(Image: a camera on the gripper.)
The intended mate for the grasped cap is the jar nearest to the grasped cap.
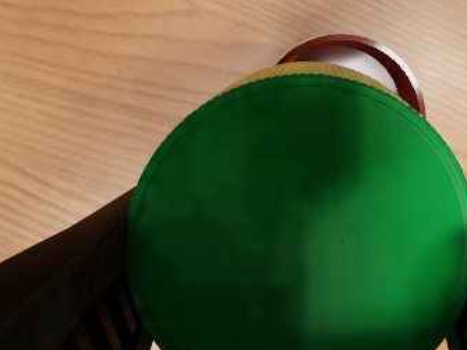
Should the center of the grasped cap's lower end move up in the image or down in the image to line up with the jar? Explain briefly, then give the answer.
Leading end at [307, 192], jar at [341, 119]
Gap along the axis ≈ 27.8 mm
Pushed straight on, it lands at [308, 162]
Its miss has a component of 42.5 px down in the image
Scale that way ≈ 2.95 px/mm
Offset = 42.5 / 2.95 = 14.4 mm
Final answer: up
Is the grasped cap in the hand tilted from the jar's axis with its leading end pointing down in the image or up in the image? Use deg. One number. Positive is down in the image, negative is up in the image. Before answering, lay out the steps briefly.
Leading end at [307, 192]
20 mm back along its center line: [306, 237]
If it were straight, that would be at [306, 229]
The difference has a component of 8.5 px down in the image
At about 5.06 px/mm, that's 8.5 / 5.06 = 1.7 mm
Its tail end leans asin(1.7 / 20) = 5° that way, so its leading end points up in the image
Final answer: -5
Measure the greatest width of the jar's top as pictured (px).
173
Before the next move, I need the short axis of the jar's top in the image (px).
168
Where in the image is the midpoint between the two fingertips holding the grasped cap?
[309, 181]
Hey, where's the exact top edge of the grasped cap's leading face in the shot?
[307, 61]
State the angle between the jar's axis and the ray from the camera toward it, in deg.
10
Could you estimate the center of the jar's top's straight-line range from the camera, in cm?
11.8 cm
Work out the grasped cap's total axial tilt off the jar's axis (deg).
5
